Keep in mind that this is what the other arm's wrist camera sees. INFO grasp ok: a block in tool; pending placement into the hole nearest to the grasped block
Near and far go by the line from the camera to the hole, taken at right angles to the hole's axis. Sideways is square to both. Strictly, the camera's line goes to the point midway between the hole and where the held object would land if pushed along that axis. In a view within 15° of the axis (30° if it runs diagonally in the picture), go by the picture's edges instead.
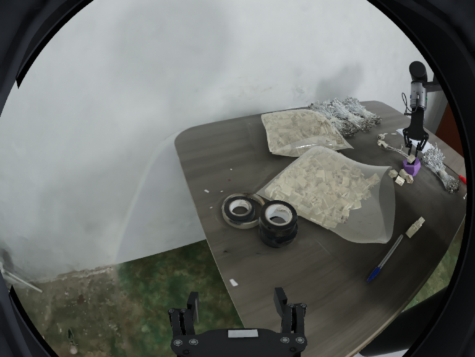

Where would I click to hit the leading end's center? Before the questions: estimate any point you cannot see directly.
(411,160)

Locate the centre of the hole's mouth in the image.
(411,161)

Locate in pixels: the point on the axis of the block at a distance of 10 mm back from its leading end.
(411,157)

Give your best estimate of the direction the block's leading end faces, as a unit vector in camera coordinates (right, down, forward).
[0.55, 0.63, 0.55]

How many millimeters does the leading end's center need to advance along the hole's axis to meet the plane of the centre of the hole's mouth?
Hard to tell at this size: roughly 0 to 16 mm. A closer look would help.

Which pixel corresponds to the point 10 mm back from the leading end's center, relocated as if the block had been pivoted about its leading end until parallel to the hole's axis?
(410,157)

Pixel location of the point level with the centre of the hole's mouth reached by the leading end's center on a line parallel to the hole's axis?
(411,161)
